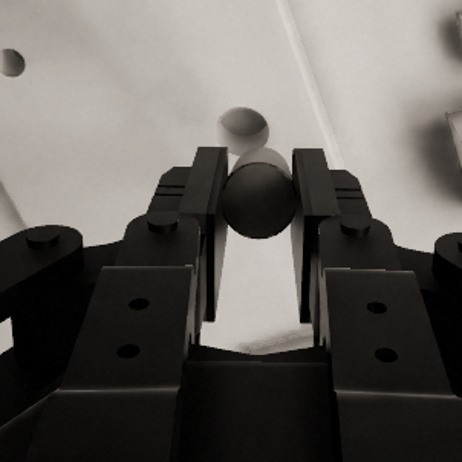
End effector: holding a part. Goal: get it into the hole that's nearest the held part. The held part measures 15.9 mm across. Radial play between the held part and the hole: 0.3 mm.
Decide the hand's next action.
Swing the part's tail end 24° to the far side, pivoting on its leading end. Move the part 6.9 mm left. Then slide it straight in.
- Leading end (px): (261, 175)
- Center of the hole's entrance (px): (241, 132)
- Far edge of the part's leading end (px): (258, 204)
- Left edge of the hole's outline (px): (214, 129)
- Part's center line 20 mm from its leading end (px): (260, 184)
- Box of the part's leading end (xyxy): [232, 147, 290, 204]
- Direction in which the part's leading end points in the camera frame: [0.00, 0.01, 1.00]
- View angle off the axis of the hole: 27°
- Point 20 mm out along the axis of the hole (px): (237, 163)
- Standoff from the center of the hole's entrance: 26.0 mm
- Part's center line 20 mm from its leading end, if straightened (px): (259, 216)
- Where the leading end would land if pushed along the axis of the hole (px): (263, 133)
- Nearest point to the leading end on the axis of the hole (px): (236, 174)
